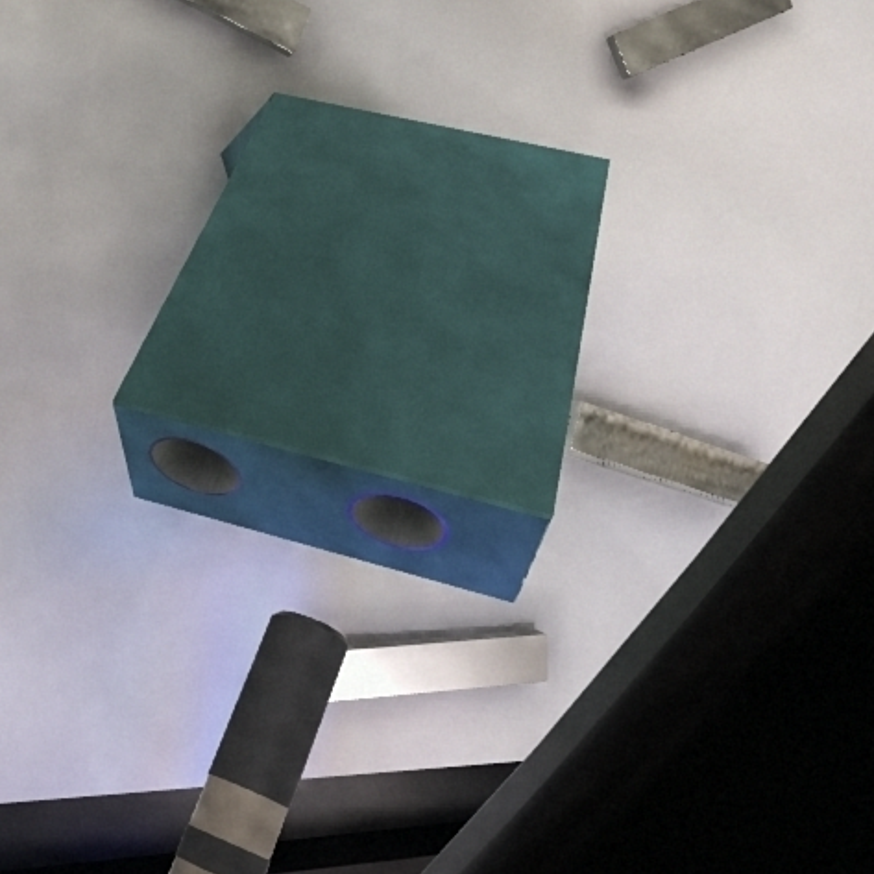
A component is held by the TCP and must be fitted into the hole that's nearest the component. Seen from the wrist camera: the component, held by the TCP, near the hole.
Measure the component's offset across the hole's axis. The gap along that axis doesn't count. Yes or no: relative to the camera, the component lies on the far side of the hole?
Yes
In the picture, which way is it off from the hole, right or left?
left
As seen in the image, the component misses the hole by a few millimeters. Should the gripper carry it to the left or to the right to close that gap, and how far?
To the right, 6.1 mm
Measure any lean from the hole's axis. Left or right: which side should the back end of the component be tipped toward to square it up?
Right
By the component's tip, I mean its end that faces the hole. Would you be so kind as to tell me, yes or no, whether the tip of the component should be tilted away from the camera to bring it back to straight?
Yes
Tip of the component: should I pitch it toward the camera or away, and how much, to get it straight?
Away, 11°
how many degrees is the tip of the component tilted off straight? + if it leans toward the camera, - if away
+11°
